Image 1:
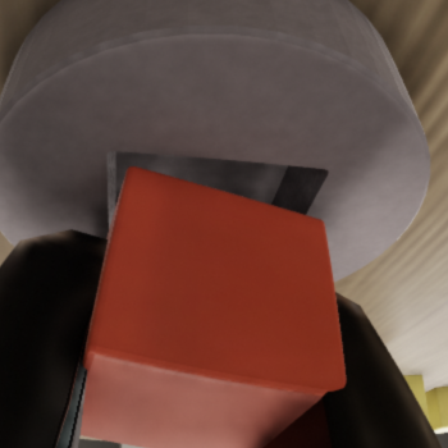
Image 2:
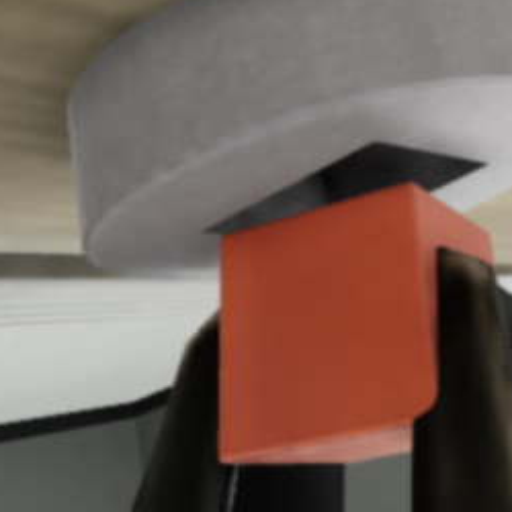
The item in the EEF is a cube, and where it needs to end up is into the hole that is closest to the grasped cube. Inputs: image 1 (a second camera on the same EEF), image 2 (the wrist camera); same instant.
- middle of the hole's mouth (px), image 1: (205, 221)
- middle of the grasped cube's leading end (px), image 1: (199, 253)
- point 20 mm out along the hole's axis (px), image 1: (208, 339)
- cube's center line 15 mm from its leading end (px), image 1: (193, 336)
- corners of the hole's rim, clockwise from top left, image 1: (106, 150), (330, 169), (274, 270), (110, 260)
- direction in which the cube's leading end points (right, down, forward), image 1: [0.07, -0.73, 0.68]
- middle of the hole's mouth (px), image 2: (352, 196)
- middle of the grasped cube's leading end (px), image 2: (363, 233)
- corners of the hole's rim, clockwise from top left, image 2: (198, 233), (374, 141), (490, 163), (336, 237)
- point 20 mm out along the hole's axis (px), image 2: (389, 335)
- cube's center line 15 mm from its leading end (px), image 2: (372, 340)
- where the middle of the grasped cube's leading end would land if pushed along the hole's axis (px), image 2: (354, 199)
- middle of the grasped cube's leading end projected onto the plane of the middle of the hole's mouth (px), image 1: (199, 225)
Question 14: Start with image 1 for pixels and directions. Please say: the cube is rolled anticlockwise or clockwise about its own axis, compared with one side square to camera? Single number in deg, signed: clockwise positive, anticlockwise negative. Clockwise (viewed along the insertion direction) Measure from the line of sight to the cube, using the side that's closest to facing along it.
16
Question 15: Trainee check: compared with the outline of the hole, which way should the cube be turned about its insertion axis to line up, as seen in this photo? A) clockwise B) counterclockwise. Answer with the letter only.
B
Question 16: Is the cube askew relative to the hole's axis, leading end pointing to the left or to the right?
right
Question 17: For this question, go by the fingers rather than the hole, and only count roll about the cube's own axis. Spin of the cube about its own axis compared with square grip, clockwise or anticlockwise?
clockwise
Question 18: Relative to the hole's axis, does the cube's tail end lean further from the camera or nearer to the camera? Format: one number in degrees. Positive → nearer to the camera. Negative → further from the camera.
10
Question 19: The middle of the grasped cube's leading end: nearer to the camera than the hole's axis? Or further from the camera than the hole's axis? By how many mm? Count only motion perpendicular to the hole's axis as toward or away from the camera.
further, 1.3 mm
